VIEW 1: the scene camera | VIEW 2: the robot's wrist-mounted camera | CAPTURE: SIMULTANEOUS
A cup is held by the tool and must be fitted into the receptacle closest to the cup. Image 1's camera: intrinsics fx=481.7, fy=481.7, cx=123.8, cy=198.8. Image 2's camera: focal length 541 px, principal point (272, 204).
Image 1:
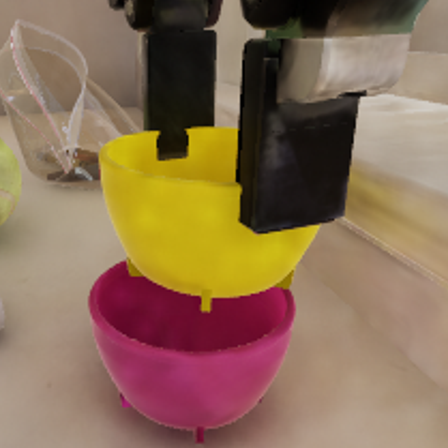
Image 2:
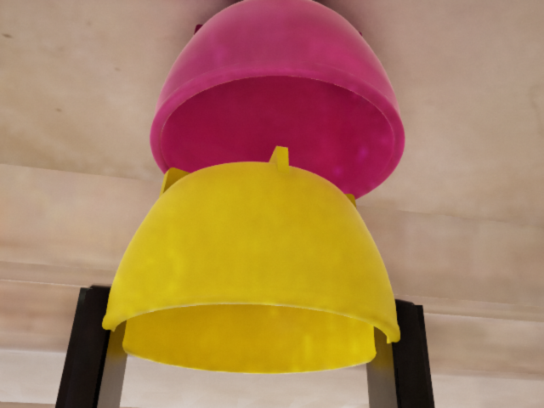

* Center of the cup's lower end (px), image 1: (208, 269)
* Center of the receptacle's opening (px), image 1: (189, 291)
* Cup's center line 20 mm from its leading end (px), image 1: (211, 201)
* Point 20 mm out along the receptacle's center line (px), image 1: (189, 228)
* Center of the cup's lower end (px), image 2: (257, 197)
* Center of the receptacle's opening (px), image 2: (276, 157)
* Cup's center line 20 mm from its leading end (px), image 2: (254, 278)
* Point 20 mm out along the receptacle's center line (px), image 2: (276, 233)
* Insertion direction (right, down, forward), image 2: [0.01, -0.87, 0.49]
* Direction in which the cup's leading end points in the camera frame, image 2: [0.02, -0.88, 0.47]
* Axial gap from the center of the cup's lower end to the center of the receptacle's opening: 8.9 mm
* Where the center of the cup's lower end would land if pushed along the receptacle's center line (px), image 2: (257, 165)
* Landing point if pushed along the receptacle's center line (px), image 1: (207, 296)

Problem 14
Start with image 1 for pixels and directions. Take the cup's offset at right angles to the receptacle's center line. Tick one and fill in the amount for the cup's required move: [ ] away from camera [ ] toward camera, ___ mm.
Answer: Away from camera, 2.2 mm

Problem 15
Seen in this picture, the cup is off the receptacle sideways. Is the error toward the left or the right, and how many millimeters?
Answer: Toward the right, 5.3 mm

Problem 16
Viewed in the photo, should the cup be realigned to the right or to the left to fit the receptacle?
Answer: Left

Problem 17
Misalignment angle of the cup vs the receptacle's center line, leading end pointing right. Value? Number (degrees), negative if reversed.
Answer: -1

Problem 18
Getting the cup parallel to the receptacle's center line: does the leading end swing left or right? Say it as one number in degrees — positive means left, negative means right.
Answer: -1

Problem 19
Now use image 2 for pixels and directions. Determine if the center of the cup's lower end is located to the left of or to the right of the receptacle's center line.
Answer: Left

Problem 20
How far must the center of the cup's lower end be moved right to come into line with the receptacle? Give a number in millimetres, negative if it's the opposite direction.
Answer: 4.5
